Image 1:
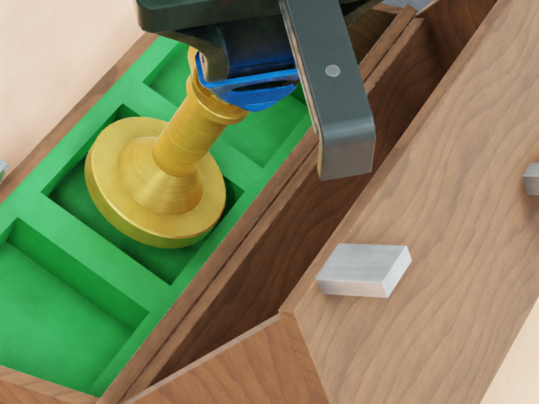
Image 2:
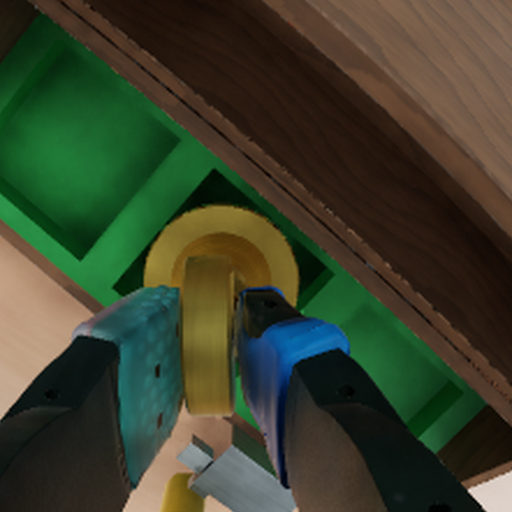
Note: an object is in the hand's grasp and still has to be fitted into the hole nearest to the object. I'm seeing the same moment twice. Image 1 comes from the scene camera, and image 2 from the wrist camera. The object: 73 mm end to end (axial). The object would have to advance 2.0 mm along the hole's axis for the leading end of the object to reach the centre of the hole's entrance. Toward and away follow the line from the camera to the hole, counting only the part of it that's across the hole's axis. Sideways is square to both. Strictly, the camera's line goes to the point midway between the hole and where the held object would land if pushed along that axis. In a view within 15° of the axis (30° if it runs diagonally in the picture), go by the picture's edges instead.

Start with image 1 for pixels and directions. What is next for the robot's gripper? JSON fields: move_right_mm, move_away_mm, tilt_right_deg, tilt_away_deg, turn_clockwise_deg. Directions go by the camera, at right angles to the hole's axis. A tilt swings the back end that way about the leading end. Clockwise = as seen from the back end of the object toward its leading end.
{"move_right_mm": -1.0, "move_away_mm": -0.7, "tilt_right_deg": -4, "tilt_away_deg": -2, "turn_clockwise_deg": 0}
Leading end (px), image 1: x=151, y=187
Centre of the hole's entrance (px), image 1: x=145, y=191
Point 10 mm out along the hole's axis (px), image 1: x=157, y=170
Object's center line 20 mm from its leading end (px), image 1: x=181, y=146
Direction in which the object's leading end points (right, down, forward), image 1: [-0.45, 0.54, 0.71]
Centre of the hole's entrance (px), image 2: x=222, y=280
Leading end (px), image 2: x=221, y=278
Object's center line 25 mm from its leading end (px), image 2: x=218, y=297
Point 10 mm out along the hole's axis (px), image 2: x=220, y=291
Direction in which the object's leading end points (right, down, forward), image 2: [0.03, -0.19, 0.98]
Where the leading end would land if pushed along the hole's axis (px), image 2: x=222, y=276
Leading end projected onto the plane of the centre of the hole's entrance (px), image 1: x=149, y=191

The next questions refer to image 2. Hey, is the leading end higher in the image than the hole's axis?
Yes

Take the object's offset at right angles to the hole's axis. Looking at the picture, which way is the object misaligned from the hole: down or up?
Up
